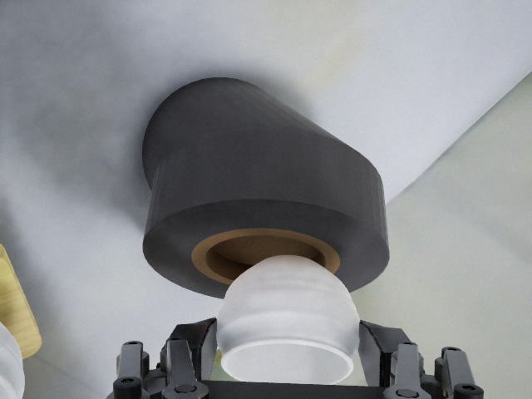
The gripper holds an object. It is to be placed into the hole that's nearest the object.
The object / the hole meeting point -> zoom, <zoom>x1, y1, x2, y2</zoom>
<zoom>130, 129, 400, 399</zoom>
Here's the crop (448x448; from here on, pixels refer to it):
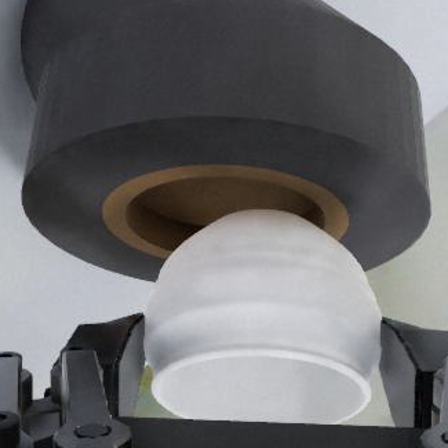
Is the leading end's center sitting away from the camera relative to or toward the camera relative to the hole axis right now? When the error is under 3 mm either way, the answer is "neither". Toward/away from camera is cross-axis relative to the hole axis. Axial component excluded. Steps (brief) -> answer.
Leading end at (263, 237), hole at (225, 222)
Gap along the axis ≈ 4.6 mm
Pushed straight in, it lands at (263, 222)
Its miss has a component of 0.9 px toward the camera
Scale that way ≈ 1.48 px/mm
Offset = 0.9 / 1.48 = 0.6 mm
So: neither
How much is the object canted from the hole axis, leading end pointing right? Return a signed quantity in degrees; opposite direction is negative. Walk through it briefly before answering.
Leading end at (263, 237)
30 mm back along its center line: (261, 340)
If it were straight, that would be at (261, 345)
The difference has a component of 0.4 px left
At about 3.9 px/mm, that's 0.4 / 3.9 = 0.1 mm
Its tail end leans asin(0.1 / 30) = 0° that way
So: 0
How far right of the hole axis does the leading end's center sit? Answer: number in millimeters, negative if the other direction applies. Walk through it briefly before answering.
Leading end at (263, 237), hole at (225, 222)
Gap along the axis ≈ 4.6 mm
Pushed straight in, it lands at (263, 222)
Its miss has a component of 38.3 px right
Scale that way ≈ 3.58 px/mm
Offset = 38.3 / 3.58 = 10.7 mm
So: 10.7
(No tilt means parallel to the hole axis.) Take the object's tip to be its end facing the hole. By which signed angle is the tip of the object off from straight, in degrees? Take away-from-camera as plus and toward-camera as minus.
+7°
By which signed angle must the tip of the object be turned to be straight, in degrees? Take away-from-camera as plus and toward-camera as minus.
-7°
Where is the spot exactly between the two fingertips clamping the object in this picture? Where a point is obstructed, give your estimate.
(260, 324)
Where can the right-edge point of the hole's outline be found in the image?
(325, 225)
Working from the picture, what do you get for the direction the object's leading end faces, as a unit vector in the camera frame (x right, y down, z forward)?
[0.04, -0.79, 0.62]
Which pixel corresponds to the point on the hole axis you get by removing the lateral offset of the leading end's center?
(224, 237)
